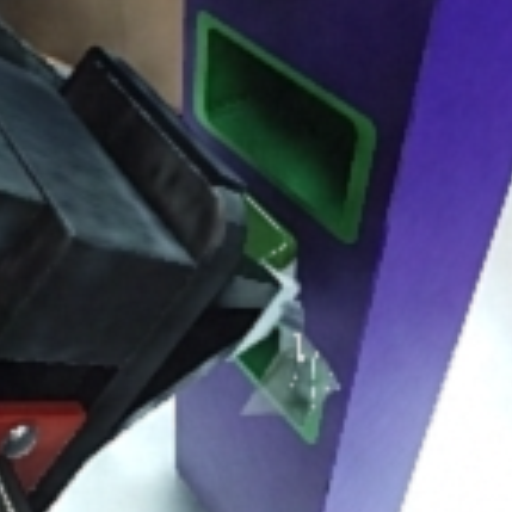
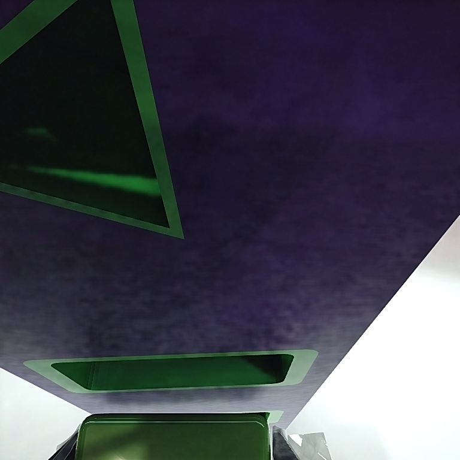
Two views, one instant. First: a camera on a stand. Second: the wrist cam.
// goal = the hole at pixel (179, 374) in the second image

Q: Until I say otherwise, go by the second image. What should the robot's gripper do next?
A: Swing the gripped object's rear end 9° closer to the camera, pivoting on its leading end. Twist it 3° counterclockwise, as seen from its rear end. Move the gripped object 23.7 mm closer to the camera. Then push it straight in.

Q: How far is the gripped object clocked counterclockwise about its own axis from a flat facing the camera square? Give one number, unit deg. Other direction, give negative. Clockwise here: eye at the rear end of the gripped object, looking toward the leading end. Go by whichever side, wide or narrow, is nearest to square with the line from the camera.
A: 5
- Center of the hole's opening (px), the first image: (270, 121)
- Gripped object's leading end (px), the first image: (239, 210)
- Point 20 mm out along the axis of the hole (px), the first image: (185, 151)
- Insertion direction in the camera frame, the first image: [0.74, -0.28, 0.61]
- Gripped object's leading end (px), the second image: (179, 413)
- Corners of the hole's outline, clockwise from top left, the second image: (46, 363), (295, 353), (282, 383), (88, 391)
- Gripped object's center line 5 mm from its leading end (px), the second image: (178, 435)
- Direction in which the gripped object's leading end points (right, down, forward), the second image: [0.00, -0.90, 0.44]
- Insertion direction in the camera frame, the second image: [-0.03, -0.82, 0.57]
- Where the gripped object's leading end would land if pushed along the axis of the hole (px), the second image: (179, 397)
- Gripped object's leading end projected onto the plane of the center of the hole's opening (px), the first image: (253, 204)

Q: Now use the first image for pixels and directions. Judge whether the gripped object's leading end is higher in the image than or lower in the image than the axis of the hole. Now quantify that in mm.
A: Lower, 14.9 mm

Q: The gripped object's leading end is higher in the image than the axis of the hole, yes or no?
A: No
